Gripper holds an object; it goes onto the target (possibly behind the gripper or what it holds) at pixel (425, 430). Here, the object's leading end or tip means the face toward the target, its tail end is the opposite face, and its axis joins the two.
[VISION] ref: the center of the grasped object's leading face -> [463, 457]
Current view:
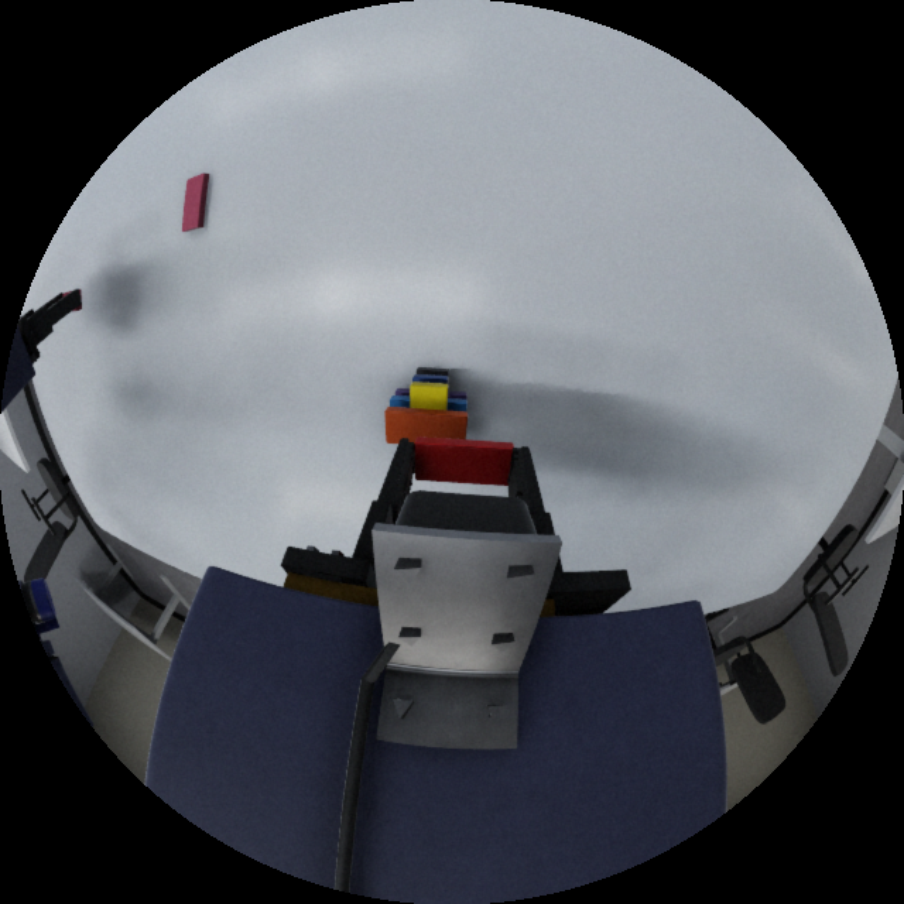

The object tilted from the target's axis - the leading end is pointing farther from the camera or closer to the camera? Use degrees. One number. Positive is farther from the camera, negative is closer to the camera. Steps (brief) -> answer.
If it were straight, the object would be seen about 33° from end-on
It's seen about 32° from end-on
Its tail end leans 33 - 32 = 1° closer to the camera, so its leading end points farther from the camera
Answer: 1
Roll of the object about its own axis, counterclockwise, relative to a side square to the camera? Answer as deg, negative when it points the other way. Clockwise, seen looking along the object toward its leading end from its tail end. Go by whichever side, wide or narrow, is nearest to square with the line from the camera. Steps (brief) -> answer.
Across its leading end, its midline runs from [416, 454] to [510, 460]
Square to the camera, that would run from [416, 455] to [510, 459]
So it's rolled about 1° clockwise
Answer: -1
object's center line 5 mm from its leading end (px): [463, 463]
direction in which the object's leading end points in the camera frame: [0.06, -0.51, 0.86]
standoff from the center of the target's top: 23.8 mm
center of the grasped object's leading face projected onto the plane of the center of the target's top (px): [464, 432]
